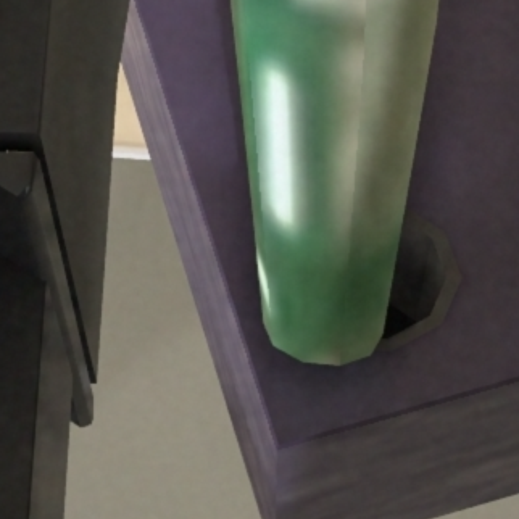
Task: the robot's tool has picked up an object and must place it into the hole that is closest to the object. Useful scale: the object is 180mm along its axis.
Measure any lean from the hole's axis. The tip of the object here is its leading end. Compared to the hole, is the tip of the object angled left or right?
Right.

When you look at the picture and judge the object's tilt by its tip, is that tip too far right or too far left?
The tip is too far right.

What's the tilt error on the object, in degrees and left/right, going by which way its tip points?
3° right

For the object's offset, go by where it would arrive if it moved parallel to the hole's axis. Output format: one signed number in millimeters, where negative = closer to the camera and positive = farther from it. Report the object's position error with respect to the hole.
-6.3

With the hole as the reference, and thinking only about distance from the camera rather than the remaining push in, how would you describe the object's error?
Closer to the camera than the target

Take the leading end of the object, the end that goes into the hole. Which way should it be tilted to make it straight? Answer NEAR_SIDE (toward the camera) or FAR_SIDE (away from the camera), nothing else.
FAR_SIDE

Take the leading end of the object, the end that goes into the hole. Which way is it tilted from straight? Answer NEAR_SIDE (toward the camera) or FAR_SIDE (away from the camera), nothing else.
NEAR_SIDE

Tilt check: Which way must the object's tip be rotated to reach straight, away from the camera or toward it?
The tip must be rotated 24° away from the camera.

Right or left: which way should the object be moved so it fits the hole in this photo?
right

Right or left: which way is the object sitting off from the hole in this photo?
left

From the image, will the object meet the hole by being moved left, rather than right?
No
